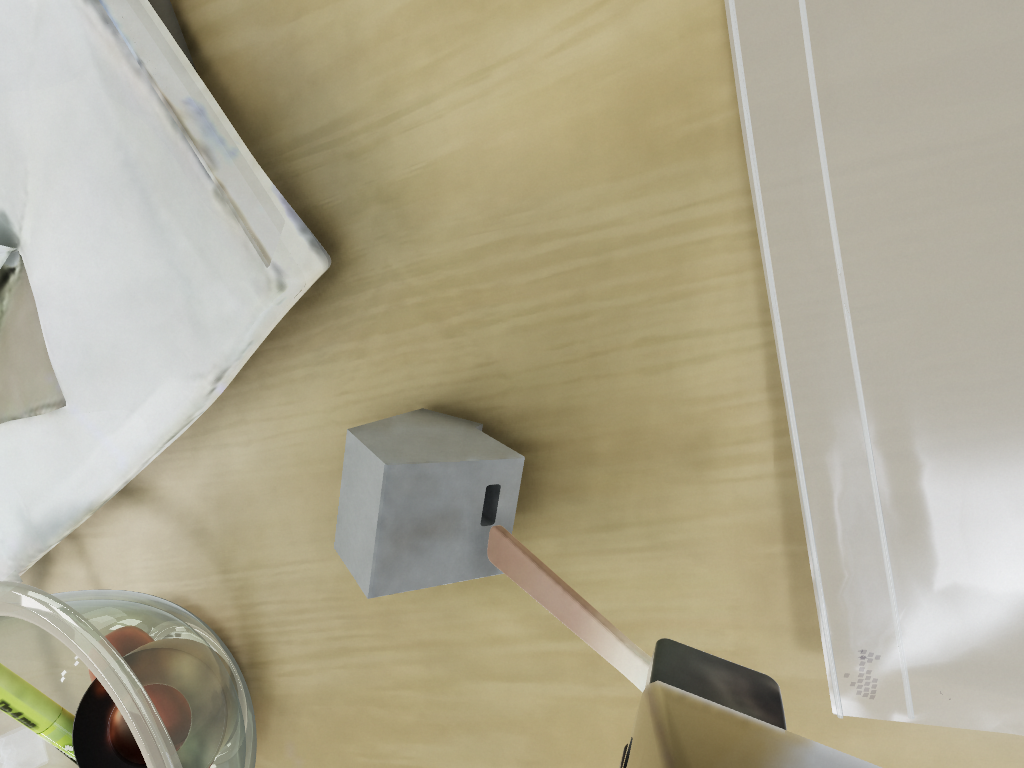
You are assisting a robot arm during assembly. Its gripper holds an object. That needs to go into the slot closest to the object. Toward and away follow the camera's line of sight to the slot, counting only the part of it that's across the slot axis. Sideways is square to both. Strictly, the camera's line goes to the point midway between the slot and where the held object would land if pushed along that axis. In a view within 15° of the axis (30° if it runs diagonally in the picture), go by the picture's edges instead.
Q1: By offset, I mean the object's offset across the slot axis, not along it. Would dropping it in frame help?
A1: No
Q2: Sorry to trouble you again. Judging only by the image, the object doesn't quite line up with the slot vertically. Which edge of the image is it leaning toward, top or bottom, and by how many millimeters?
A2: Bottom, 8 mm
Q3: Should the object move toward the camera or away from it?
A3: away
